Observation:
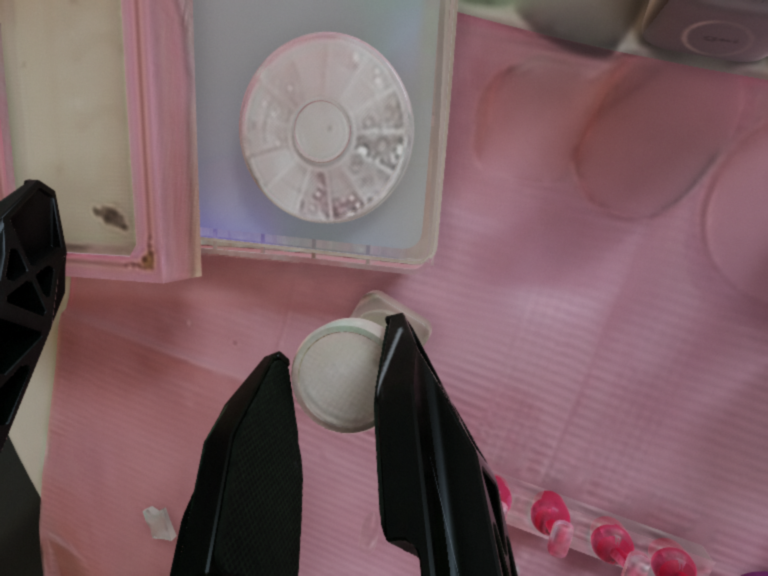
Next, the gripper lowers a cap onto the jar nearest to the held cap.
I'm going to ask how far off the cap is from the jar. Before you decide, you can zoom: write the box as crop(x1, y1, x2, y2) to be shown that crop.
crop(250, 260, 480, 490)
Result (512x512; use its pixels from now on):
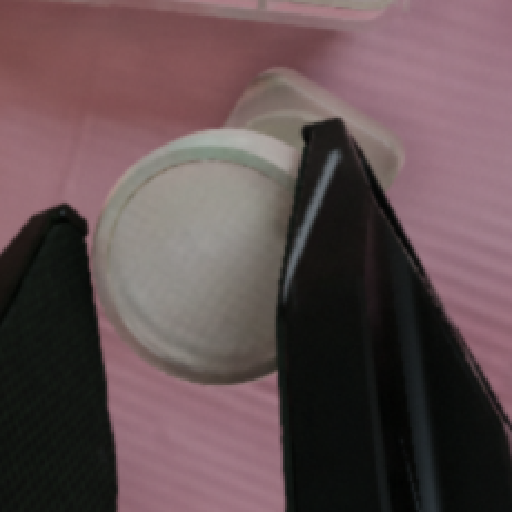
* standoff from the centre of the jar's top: 0.0457 m
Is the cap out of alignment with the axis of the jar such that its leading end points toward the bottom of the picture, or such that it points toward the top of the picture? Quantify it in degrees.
down, 1°
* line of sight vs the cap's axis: 25°
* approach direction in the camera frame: [0.23, -0.15, 0.96]
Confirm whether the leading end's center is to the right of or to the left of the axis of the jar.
right
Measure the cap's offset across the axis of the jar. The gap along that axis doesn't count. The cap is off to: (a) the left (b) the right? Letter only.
b
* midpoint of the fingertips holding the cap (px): (199, 177)
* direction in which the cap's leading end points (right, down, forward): [0.21, -0.13, 0.97]
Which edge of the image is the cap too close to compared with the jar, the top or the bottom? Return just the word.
top
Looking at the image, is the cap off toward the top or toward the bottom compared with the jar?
It's off toward the top of the image.
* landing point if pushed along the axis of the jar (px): (310, 158)
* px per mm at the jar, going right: 5.7
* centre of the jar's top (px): (282, 187)
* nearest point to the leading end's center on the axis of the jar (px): (191, 287)
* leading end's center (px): (227, 249)
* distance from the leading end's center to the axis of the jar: 0.0071 m
